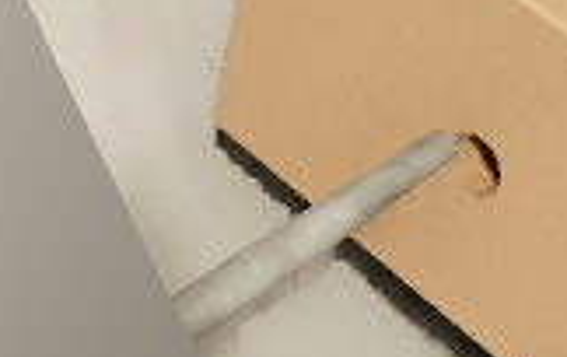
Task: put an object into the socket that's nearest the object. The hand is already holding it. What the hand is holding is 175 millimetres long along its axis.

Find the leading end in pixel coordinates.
(443, 145)
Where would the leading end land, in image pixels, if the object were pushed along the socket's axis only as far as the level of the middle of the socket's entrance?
(452, 140)
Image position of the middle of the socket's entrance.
(473, 165)
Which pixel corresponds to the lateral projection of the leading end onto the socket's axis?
(464, 170)
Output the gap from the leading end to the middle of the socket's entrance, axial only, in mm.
1.0 mm
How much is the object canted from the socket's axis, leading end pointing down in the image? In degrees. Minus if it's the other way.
-4
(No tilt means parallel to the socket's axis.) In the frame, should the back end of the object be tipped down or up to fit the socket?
up
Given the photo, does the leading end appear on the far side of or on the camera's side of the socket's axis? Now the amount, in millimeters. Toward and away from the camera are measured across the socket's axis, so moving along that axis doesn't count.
Far side, 0.7 mm
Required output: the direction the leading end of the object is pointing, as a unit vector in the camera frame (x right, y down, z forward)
[0.79, -0.52, 0.33]
